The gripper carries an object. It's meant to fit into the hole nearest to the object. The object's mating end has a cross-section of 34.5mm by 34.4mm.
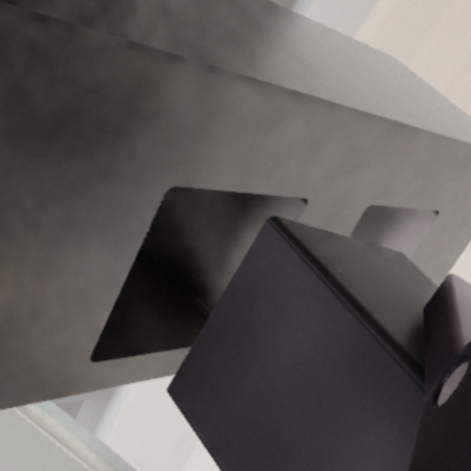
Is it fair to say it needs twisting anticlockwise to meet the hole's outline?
Yes
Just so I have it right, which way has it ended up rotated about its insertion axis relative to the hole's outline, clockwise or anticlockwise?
Clockwise
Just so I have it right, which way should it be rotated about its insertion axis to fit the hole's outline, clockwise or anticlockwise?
Anticlockwise
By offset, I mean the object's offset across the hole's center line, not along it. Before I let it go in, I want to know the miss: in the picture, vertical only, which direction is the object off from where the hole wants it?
Up
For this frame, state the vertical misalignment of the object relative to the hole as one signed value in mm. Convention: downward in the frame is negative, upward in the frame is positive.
+6 mm
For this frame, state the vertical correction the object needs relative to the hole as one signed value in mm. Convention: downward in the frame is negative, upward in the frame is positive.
-6 mm
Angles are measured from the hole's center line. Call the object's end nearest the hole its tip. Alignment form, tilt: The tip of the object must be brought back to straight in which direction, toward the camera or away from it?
The tip must be brought back 10° toward the camera.
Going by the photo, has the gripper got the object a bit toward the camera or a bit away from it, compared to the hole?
A bit toward the camera, 10 mm.
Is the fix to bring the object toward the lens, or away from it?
Away from the lens, 10 mm.
